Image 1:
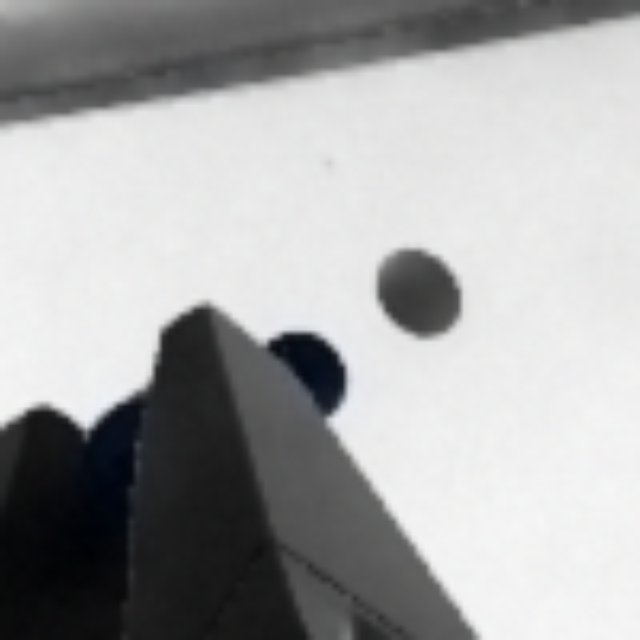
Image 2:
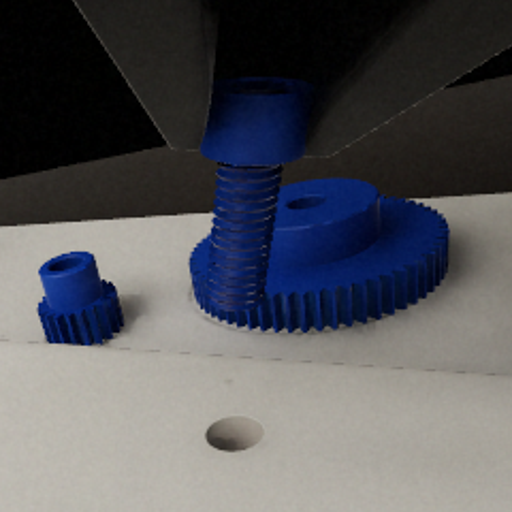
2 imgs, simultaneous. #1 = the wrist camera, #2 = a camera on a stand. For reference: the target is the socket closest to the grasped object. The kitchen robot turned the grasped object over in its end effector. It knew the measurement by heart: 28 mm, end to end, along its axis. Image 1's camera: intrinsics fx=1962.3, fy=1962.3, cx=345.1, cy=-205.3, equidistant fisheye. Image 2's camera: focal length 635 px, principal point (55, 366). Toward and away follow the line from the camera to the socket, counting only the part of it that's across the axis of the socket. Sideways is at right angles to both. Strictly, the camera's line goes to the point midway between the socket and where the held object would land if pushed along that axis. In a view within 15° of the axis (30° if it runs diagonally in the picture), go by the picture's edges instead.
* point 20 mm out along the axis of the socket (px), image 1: (306, 375)
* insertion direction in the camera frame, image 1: [0.51, -0.15, 0.85]
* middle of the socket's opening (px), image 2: (234, 432)
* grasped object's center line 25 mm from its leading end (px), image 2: (256, 113)
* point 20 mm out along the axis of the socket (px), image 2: (216, 326)
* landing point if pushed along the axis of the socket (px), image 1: (437, 275)
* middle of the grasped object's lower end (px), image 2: (233, 298)
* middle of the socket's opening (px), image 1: (417, 292)
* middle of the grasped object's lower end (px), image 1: (303, 375)

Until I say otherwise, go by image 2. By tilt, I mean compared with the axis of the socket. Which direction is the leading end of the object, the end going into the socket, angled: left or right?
left

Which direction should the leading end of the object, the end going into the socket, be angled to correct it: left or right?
right
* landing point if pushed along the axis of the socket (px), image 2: (253, 429)
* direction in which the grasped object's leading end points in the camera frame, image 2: [0.04, 0.85, 0.53]
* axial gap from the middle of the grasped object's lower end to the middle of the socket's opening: 24 mm

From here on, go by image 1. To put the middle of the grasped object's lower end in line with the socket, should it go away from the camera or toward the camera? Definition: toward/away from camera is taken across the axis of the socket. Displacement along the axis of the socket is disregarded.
away

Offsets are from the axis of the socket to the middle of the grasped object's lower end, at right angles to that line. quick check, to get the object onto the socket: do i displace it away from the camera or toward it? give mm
away from the camera, 3 mm
